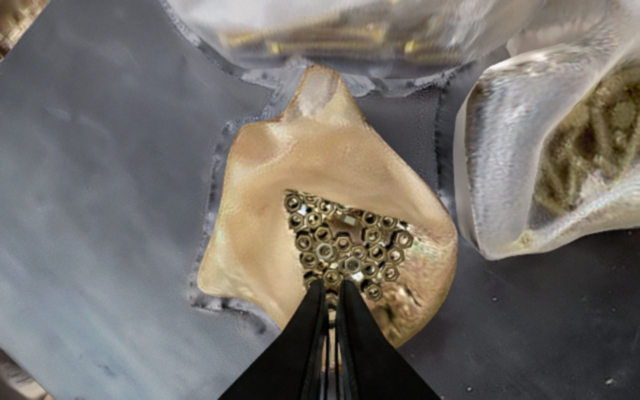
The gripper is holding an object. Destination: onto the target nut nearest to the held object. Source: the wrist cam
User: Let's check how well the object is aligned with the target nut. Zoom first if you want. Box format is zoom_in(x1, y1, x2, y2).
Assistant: zoom_in(280, 250, 380, 350)
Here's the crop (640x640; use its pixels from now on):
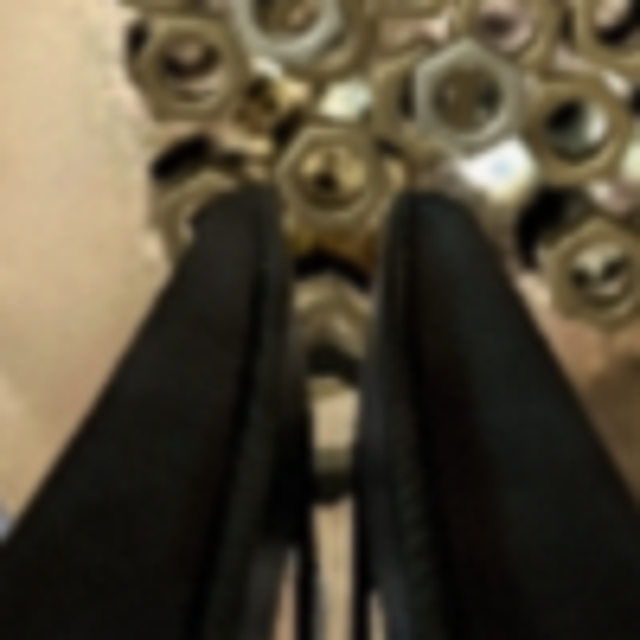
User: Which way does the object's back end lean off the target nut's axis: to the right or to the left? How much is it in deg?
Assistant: Can't tell exactly from this view: probably between 25° left and 5° right. I'd look again from closer, or from another side.
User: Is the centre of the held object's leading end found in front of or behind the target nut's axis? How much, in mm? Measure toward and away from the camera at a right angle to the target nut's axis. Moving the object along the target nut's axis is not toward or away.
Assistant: behind, 2.3 mm
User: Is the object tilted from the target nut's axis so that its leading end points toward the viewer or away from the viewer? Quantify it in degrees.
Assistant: Unclear from this view: probably between 8° toward and 22° away. A closer look or another angle would help.
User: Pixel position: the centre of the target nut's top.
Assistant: (333, 181)
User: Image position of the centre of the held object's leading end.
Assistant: (326, 401)
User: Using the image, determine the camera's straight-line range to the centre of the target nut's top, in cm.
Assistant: 14.1 cm
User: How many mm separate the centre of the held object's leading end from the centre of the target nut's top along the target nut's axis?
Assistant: 34.7 mm
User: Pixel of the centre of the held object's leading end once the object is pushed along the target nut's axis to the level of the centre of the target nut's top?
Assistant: (332, 211)
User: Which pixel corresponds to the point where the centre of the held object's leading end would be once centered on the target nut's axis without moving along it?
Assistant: (327, 360)
